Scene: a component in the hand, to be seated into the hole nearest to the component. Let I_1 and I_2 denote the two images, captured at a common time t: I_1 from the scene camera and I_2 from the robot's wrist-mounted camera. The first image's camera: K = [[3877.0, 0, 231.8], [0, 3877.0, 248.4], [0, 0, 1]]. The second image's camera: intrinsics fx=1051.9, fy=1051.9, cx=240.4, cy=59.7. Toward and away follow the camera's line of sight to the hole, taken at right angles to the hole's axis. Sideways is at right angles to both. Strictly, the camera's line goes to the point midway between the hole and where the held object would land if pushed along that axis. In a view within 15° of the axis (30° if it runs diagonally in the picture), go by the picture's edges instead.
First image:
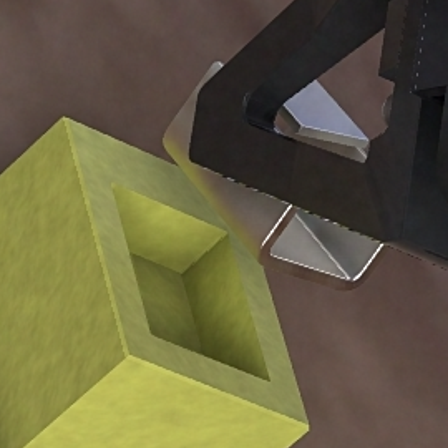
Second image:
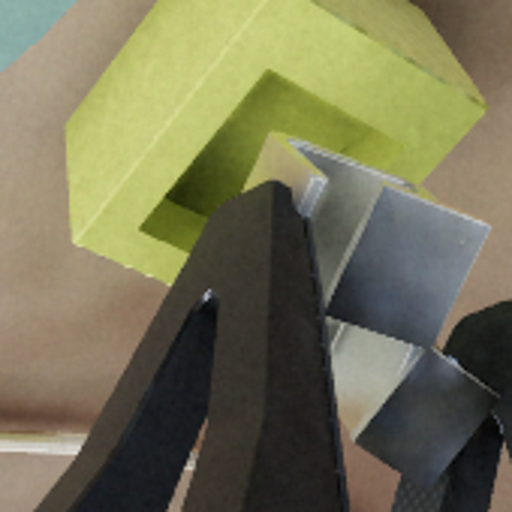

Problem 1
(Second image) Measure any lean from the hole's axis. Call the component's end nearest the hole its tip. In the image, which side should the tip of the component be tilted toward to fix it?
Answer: Right
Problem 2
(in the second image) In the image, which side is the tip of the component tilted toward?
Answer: Left
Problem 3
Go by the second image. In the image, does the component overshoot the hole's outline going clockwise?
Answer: No.
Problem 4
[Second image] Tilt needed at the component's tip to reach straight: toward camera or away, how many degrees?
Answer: Toward, 11.0°
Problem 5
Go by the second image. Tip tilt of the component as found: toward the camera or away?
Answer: As found, the tip is tilted 11.0° away from the camera.
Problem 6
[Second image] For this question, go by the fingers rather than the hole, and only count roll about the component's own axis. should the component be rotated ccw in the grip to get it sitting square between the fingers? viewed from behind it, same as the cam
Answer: no
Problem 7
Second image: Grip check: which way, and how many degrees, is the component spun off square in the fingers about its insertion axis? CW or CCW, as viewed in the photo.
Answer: CCW 6.9°
